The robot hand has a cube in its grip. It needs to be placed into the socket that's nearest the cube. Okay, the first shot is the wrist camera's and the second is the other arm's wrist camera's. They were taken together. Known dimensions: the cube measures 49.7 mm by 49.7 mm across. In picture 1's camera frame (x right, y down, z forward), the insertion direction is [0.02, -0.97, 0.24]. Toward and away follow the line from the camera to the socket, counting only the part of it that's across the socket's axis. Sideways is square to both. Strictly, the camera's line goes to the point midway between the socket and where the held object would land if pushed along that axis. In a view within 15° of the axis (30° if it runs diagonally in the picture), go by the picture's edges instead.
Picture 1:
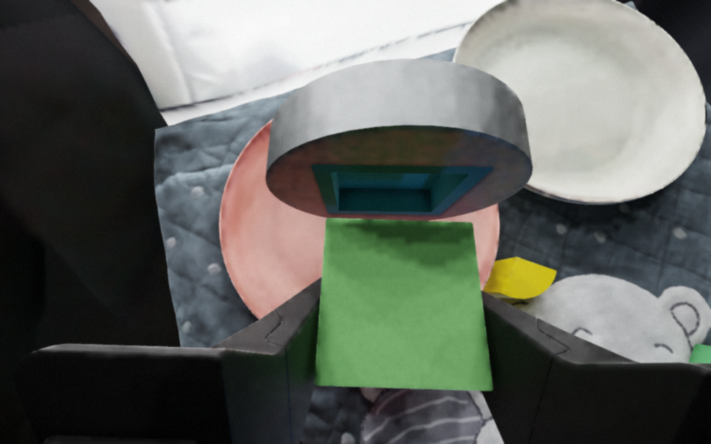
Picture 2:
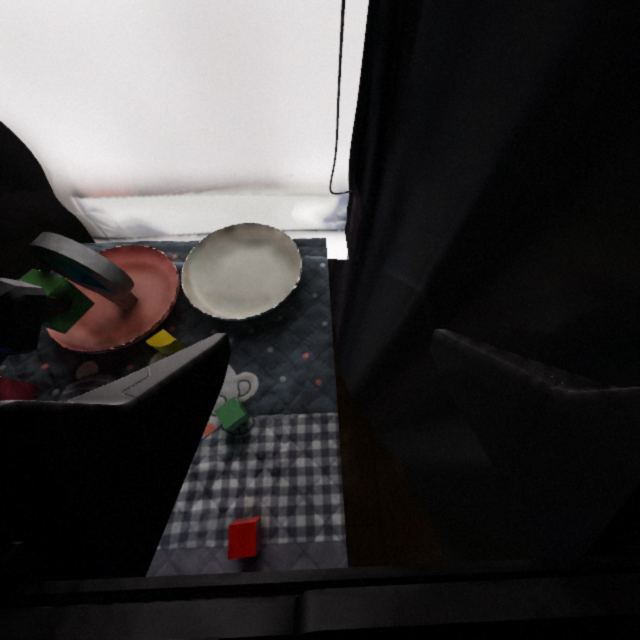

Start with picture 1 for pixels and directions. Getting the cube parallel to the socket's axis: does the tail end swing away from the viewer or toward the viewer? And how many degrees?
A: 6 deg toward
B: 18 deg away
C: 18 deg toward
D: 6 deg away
D
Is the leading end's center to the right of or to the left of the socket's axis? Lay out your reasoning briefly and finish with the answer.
Leading end at [389, 239], socket at [390, 196]
Gap along the axis ≈ 20.9 mm
Pushed straight in, it lands at [389, 192]
Its miss has a component of 1.6 px to the left
Scale that way ≈ 2.25 px/mm
Offset = 1.6 / 2.25 = 0.7 mm
Answer: left
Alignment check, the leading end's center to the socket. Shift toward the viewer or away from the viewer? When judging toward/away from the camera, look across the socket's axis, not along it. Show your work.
Picture 1: leading end at [389, 239], socket at [390, 196]
Picture 2: leading end at [65, 286], socket at [80, 276]
Let g be the gap along the axis, d the offset away from picture 1's camera, and s the offset to the right in picture 1
s ≈ -0.7 mm
In picture 1 it looks 18.3 mm out along the axis: 0.95 g + 0.33 d = 18.3
In picture 2 it looks -4.0 mm across the axis (right is positive): 0.86 d + 0.51 s = -4.0
Solving: g = 20.7 mm, d = -4.2 mm
Answer: away
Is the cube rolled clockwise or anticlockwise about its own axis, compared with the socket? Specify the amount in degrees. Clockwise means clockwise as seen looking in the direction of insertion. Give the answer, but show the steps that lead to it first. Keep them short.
Across its leading end, its midline runs from [331, 237] to [448, 241]
Matched to the socket, that would run from [331, 237] to [448, 241]
So it's rolled about 0°
Answer: 0 deg
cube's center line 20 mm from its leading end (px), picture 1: [390, 287]
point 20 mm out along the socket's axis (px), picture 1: [391, 239]
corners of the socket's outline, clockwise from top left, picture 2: [46, 258], [80, 268], [110, 291], [79, 282]
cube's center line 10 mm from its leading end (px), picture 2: [59, 292]
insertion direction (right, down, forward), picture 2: [0.29, -0.85, 0.43]
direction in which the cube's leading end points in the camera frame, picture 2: [0.30, -0.80, 0.52]
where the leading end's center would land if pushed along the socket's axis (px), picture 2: [76, 273]
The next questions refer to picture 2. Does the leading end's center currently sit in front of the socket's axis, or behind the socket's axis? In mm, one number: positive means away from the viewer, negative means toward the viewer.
-1.5
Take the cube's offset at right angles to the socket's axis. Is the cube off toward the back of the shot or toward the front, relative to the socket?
Toward the front
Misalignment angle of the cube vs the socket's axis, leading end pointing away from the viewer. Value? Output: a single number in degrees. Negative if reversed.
3
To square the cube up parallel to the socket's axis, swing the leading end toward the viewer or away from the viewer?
toward
